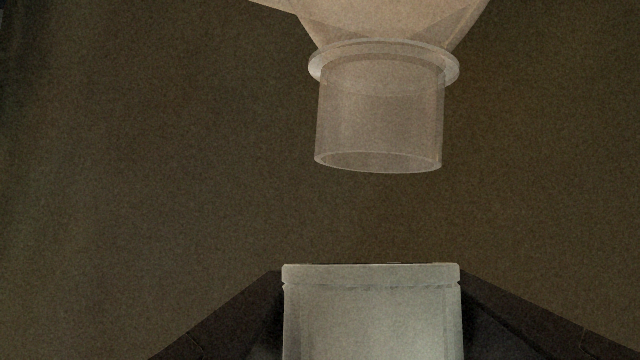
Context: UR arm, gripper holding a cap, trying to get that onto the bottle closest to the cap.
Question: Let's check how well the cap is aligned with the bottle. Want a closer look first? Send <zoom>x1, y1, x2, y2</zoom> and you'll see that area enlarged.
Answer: <zoom>210, 0, 570, 360</zoom>
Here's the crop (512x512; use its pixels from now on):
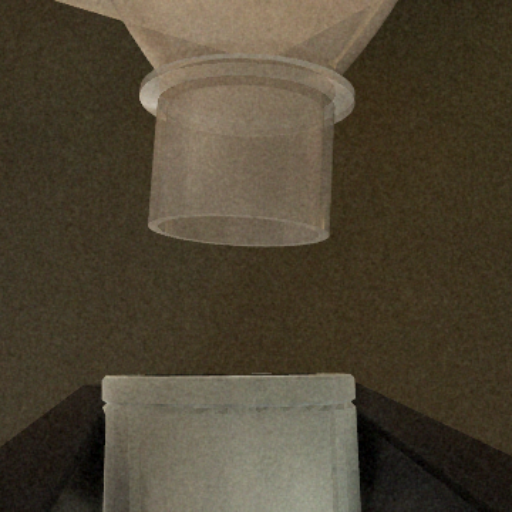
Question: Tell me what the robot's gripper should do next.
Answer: Swing the cap's tail end 5 degrees left, pivoting on its leading end. Shift the cap 2.9 mm away from the camera. Then guide it straight on.
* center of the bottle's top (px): x=237, y=232
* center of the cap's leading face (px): x=226, y=374
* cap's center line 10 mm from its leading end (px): x=228, y=453
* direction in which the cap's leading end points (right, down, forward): [-0.01, -0.99, 0.15]
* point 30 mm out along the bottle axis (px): x=223, y=454
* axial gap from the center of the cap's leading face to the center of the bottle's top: 19.4 mm
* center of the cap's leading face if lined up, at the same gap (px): x=228, y=374
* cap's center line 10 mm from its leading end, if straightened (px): x=221, y=452
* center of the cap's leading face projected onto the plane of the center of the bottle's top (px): x=235, y=228
